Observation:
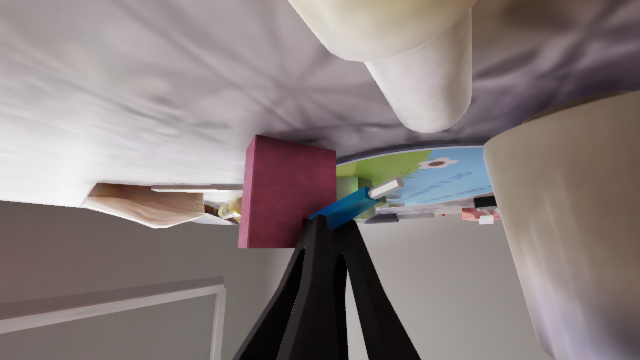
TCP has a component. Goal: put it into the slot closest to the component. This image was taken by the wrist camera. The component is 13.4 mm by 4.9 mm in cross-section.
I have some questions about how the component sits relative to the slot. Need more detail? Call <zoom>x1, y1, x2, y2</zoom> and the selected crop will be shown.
<zoom>290, 180, 390, 280</zoom>
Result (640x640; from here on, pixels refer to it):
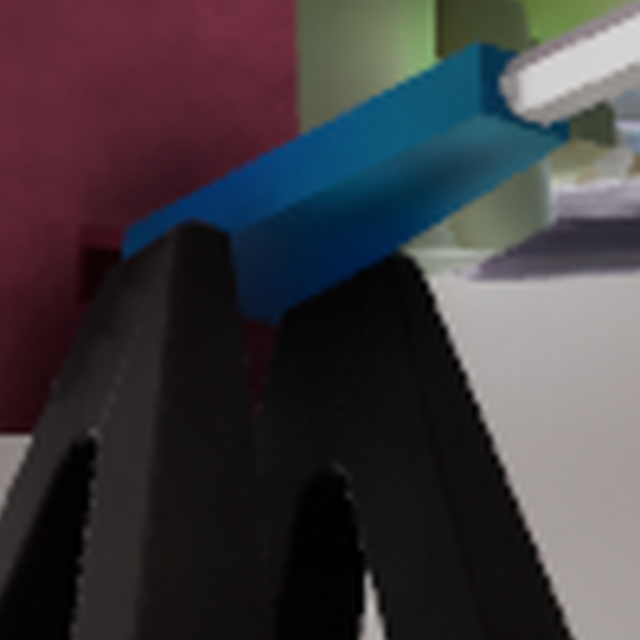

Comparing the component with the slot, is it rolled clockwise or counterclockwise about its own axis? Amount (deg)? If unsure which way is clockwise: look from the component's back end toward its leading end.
clockwise, 12 degrees

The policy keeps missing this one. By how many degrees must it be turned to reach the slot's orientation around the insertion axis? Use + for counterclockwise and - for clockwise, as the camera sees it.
12°

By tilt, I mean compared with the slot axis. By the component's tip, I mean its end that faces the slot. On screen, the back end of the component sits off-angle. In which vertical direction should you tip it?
Down

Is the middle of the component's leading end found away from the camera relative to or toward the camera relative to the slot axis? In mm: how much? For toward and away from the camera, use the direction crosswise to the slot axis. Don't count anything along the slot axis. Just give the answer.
away, 2.4 mm

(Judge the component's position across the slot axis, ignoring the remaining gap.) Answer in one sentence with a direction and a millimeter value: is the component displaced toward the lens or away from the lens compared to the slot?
It is displaced 2.4 mm away from the lens.

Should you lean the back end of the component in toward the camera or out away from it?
toward

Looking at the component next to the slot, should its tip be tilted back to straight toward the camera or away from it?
Its tip should be tilted back away from the camera.
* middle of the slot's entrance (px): (162, 267)
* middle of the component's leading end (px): (196, 279)
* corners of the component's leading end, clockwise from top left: (125, 229), (269, 272), (266, 329), (118, 287)
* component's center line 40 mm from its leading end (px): (535, 92)
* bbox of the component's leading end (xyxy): [118, 229, 269, 329]
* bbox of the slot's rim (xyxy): [78, 225, 241, 307]
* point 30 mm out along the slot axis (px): (379, 232)
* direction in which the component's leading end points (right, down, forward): [-0.50, 0.42, 0.76]
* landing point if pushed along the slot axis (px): (191, 280)
